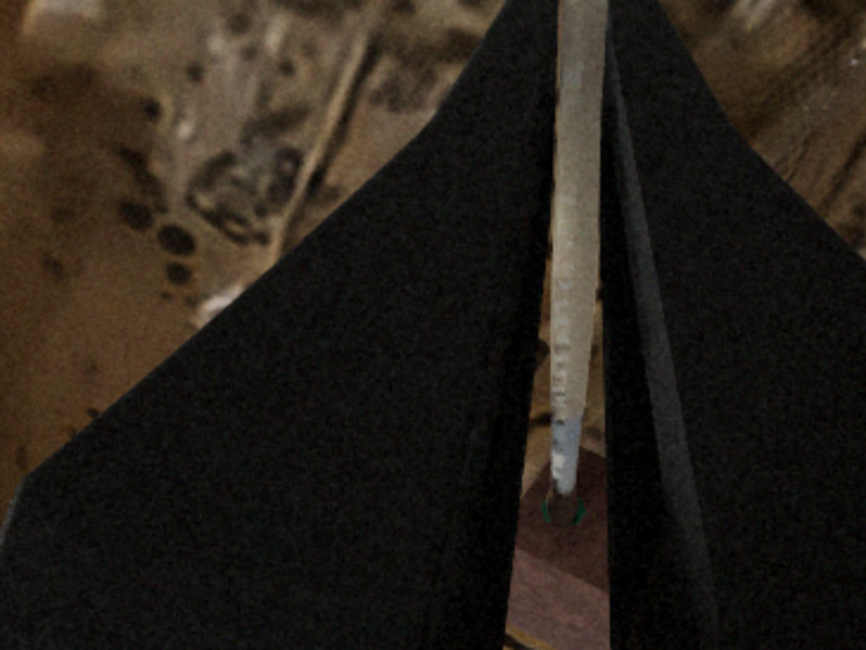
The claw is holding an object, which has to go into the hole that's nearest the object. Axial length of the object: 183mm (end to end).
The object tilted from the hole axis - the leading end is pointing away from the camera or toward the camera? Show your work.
Leading end at (561, 519)
50 mm back along its center line: (568, 392)
If it were straight, that would be at (574, 383)
The difference has a component of 8.9 px toward the camera
At about 5.62 px/mm, that's 8.9 / 5.62 = 1.6 mm
Its back end leans asin(1.6 / 50) = 2° that way, so its leading end points away from the camera
=> Away
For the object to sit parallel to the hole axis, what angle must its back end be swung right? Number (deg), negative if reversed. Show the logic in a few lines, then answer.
Leading end at (561, 519)
50 mm back along its center line: (568, 392)
If it were straight, that would be at (574, 383)
The difference has a component of 5.3 px left
At about 6.93 px/mm, that's 5.3 / 6.93 = 0.8 mm
Its back end leans asin(0.8 / 50) = 1° that way, so its leading end points right
=> 1
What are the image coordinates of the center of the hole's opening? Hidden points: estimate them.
(563, 509)
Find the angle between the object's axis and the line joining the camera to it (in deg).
23°
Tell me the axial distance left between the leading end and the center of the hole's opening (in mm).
1.5 mm
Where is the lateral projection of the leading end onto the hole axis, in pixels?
(563, 505)
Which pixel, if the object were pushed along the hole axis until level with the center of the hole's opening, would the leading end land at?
(560, 522)
